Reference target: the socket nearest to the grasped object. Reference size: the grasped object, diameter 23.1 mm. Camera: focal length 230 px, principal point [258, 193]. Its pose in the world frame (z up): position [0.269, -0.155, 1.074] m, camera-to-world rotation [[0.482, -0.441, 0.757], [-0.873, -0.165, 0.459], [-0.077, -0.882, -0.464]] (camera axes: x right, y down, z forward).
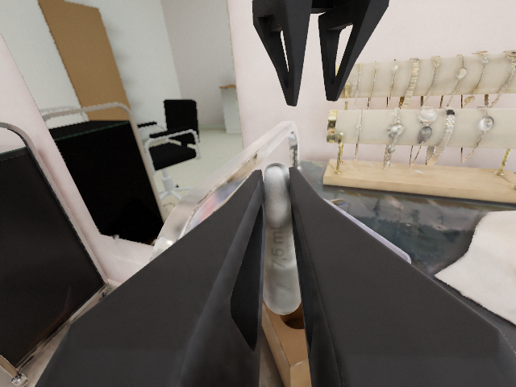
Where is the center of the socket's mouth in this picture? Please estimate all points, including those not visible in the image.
[297, 311]

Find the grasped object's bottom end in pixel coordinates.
[282, 298]

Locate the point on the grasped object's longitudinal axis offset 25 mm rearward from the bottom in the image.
[281, 271]

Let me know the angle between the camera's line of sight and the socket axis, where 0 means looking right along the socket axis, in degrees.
35

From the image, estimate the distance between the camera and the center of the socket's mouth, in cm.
17.3 cm

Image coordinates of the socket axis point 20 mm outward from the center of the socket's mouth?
[297, 290]

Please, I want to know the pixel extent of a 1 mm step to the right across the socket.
1.5

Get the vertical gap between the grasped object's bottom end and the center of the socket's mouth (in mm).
22.7

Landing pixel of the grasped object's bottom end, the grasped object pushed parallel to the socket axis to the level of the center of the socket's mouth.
[283, 322]

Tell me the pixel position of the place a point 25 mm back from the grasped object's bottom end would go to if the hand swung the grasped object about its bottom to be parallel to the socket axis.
[281, 267]

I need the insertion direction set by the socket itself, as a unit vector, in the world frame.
[0.00, 0.00, -1.00]

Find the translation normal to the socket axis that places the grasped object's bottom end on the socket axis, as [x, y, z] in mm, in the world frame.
[10.8, -5.0, 0.0]

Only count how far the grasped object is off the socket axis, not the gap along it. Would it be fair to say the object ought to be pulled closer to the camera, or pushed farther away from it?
pushed

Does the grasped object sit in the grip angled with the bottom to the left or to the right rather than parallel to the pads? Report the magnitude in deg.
1° left

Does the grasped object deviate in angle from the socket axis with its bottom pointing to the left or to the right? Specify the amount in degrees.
0°

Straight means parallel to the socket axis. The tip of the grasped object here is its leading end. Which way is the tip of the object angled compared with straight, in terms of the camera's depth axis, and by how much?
Away from the camera, 7°

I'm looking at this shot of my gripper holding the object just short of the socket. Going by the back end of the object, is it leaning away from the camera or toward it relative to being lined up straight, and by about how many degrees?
Toward the camera, 7°

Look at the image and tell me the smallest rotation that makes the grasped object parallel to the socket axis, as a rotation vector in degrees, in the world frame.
[-2, 6, 0]
